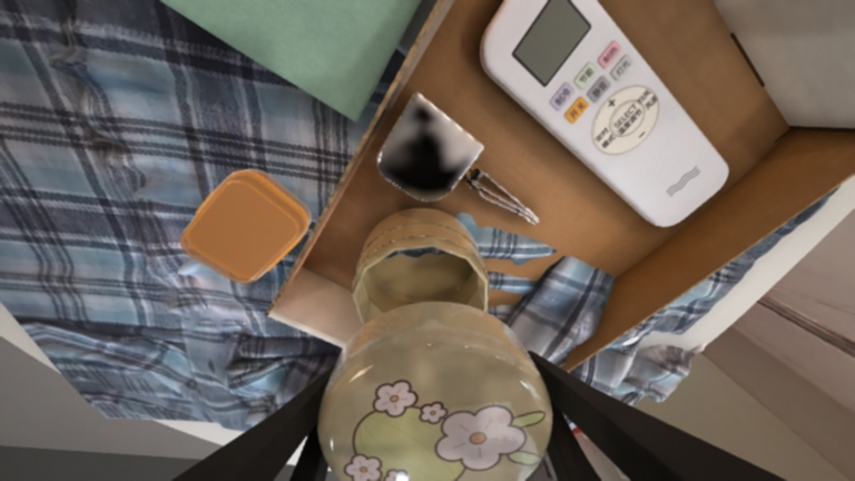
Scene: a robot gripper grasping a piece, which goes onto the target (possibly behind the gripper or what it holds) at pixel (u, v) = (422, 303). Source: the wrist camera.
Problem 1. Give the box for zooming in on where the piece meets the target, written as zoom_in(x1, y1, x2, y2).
zoom_in(250, 141, 590, 481)
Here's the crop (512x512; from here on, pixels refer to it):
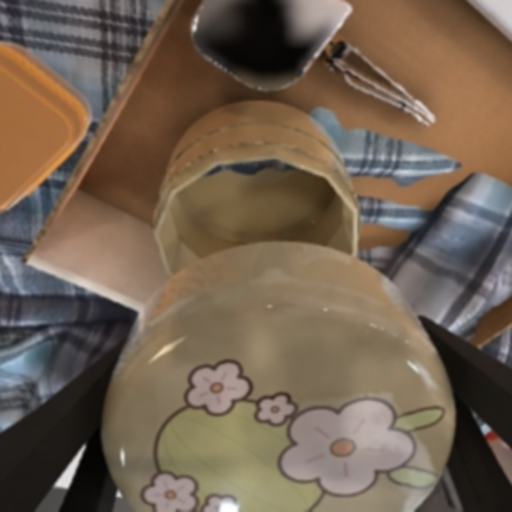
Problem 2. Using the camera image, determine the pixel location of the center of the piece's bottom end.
[276, 374]
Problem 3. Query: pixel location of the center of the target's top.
[258, 244]
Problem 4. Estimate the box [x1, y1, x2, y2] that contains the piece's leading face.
[125, 241, 424, 481]
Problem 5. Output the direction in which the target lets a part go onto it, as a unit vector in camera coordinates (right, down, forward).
[-0.04, -0.48, 0.88]
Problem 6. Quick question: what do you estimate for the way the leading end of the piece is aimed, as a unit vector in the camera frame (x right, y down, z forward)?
[-0.03, -0.29, 0.96]
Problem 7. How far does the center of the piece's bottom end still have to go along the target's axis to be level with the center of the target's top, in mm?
41.0 mm
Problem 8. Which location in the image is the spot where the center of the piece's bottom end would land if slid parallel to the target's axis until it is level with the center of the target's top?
[268, 255]
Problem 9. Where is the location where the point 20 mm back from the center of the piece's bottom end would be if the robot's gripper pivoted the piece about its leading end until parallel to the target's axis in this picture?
[282, 472]
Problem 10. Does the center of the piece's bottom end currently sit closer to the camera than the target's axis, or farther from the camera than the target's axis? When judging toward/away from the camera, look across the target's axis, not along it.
Farther
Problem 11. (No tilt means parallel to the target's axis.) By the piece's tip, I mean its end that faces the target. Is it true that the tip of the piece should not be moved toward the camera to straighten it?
No
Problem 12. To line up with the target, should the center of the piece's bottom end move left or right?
Left
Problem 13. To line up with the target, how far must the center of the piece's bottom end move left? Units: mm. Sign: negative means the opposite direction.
+3.1
